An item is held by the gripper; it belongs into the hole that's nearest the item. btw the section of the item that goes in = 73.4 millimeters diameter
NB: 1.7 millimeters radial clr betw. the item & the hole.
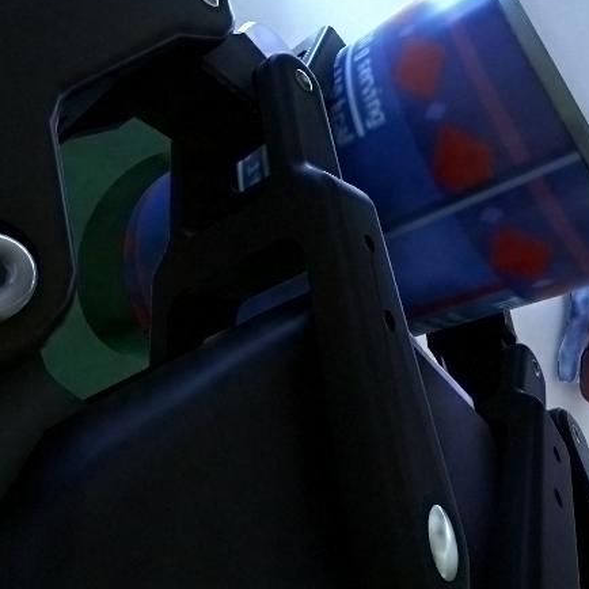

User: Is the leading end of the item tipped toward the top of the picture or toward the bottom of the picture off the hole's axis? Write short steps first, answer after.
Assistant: Leading end at (228, 265)
50 mm back along its center line: (343, 209)
If it were straight, that would be at (355, 291)
The difference has a component of 77.3 px toward the top of the picture
At about 3.66 px/mm, that's 77.3 / 3.66 = 21.1 mm
Its tail end leans asin(21.1 / 50) = 25° that way, so its leading end points toward the bottom of the picture
Answer: Down
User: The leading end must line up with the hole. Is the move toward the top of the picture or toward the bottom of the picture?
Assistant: Up
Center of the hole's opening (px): (184, 251)
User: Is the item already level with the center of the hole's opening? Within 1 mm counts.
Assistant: No
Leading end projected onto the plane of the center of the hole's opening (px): (175, 254)
